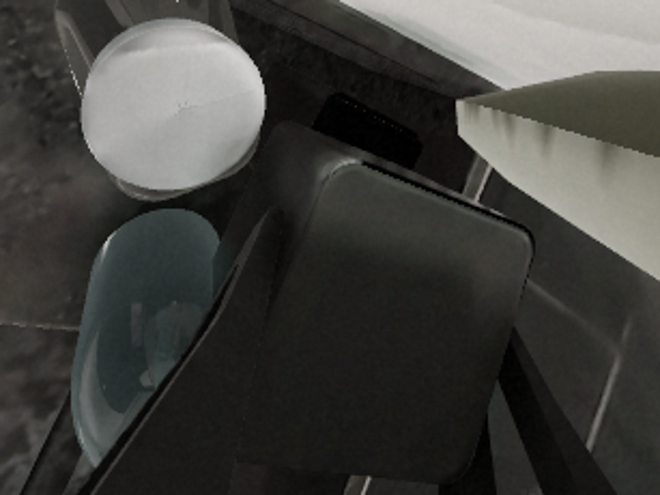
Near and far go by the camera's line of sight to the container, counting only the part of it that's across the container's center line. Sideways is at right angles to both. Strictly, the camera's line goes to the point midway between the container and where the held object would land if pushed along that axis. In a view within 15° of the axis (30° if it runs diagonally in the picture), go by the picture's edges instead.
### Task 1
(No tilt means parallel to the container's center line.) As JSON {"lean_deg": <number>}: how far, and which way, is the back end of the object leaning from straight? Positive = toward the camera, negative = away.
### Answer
{"lean_deg": 11}
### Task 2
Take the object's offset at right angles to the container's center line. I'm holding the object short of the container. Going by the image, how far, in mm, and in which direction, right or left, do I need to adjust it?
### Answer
27.4 mm, right
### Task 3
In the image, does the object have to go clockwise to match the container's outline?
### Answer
Yes.
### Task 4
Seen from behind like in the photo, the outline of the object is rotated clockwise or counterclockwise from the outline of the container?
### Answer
counterclockwise
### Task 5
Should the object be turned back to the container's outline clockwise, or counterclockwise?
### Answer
clockwise
